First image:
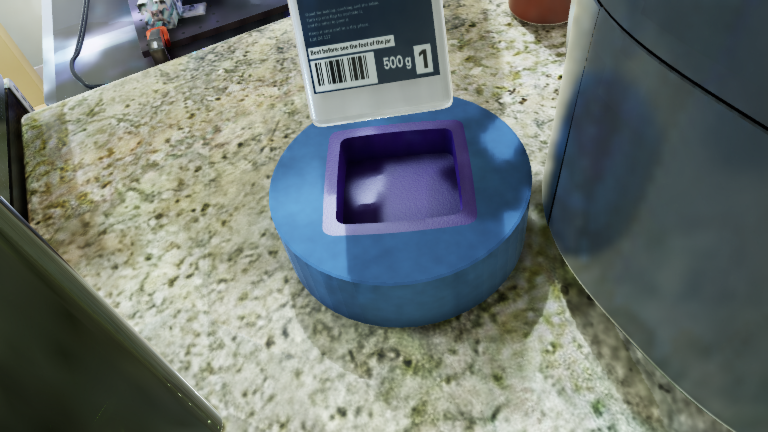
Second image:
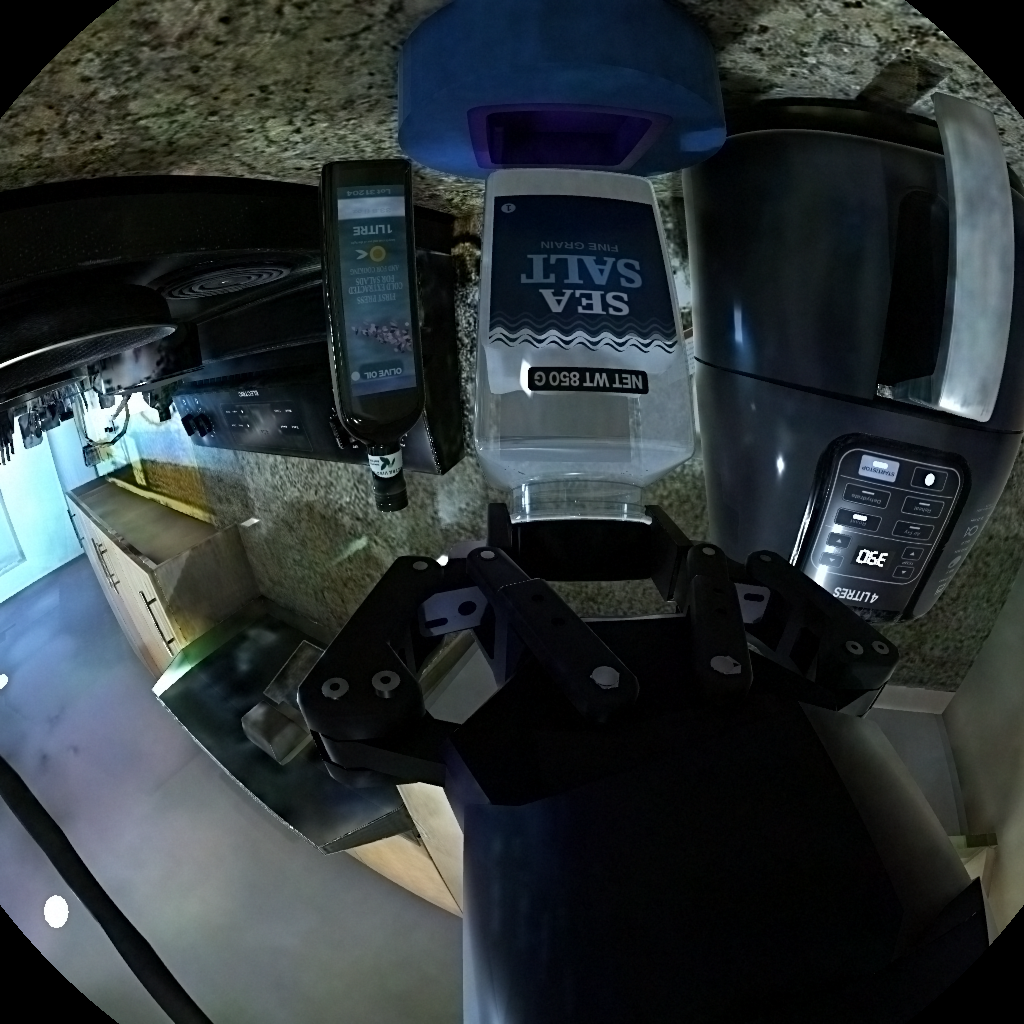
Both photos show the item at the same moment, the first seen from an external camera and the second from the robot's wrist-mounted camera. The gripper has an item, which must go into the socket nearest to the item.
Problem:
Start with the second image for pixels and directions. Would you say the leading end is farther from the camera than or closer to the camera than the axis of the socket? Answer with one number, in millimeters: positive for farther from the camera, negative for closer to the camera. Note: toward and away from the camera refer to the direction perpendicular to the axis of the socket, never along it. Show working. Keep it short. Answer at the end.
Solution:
The second image: leading end at [564, 220], socket at [562, 141]
The first image: leading end at [385, 109], socket at [397, 173]
Let g be the gap along the axis, d the offset away from the second image's camera, and s the offset to the right in the second image
s ≈ -1.0 mm
In the second image it looks 41.1 mm out along the axis: 0.92 g + 0.38 d = 41.1
In the first image it looks 36.2 mm out along the axis: 0.7 g - 0.72 d + 0.04 s = 36.2
Solving: g = 46.7 mm, d = -4.9 mm
So: -4.9

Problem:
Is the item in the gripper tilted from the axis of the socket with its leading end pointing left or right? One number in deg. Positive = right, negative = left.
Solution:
-1

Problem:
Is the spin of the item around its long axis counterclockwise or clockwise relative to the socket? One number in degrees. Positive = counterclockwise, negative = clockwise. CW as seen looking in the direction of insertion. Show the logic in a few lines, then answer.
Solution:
Across its leading end, its midline runs from [491, 220] to [636, 226]
Matched to the socket, that would run from [491, 219] to [635, 226]
So it's rolled about 1° counterclockwise
So: 1

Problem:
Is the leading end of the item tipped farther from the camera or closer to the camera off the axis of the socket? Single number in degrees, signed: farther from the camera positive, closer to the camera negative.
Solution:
32

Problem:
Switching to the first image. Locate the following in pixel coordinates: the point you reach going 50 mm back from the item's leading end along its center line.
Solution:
[371, 15]

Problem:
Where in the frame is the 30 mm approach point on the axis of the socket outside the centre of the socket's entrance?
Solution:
[391, 137]

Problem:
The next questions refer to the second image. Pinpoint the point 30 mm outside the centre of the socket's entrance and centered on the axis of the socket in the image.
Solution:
[565, 192]

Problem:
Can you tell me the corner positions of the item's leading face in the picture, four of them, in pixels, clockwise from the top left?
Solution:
[486, 166], [652, 174], [622, 267], [495, 263]

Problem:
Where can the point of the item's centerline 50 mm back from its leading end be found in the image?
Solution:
[570, 300]

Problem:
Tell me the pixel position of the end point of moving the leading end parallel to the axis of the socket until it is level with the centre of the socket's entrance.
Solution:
[560, 137]

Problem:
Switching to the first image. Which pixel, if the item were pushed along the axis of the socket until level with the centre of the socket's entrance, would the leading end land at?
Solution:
[394, 167]

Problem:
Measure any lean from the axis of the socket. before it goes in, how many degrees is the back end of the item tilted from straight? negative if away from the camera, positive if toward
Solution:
-32°
